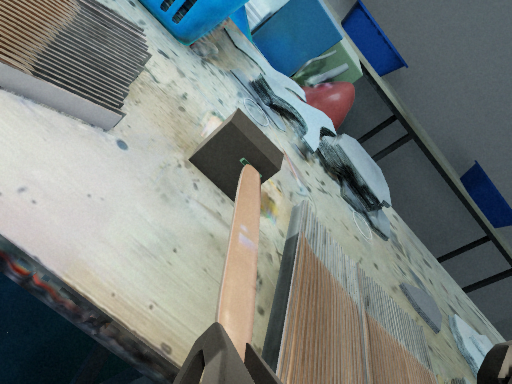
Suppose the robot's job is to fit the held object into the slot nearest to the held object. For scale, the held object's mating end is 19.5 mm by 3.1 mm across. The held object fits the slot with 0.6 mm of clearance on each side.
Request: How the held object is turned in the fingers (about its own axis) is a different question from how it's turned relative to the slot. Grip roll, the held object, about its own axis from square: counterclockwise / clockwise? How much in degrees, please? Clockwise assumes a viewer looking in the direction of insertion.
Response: counterclockwise, 2°
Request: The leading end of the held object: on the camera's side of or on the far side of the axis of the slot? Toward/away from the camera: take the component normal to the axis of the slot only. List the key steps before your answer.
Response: Leading end at (252,168), slot at (251,168)
Gap along the axis ≈ 6.6 mm
Pushed straight in, it lands at (253,165)
Its miss has a component of 4.0 px towards the camera
Scale that way ≈ 0.97 px/mm
Offset = 4.0 / 0.97 = 4.1 mm
Answer: camera's side
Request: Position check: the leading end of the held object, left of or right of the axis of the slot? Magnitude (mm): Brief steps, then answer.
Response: Leading end at (252,168), slot at (251,168)
Gap along the axis ≈ 6.6 mm
Pushed straight in, it lands at (253,165)
Its miss has a component of 1.2 px right
Scale that way ≈ 1.12 px/mm
Offset = 1.2 / 1.12 = 1.1 mm
Answer: right, 1.1 mm
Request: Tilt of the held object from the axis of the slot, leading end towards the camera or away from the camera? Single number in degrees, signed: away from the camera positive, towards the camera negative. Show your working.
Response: If it were straight, the held object would be seen about 30° from end-on
It's seen about 25° from end-on
Its tail end leans 30 - 25 = 5° towards the camera, so its leading end points away from the camera
Answer: +5
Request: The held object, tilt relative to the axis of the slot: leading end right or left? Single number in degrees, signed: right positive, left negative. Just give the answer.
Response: -6
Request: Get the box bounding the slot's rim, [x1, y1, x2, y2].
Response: [241, 159, 260, 177]
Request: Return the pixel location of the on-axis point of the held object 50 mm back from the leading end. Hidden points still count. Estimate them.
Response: (249,196)
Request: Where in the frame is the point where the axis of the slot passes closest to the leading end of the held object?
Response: (249,171)
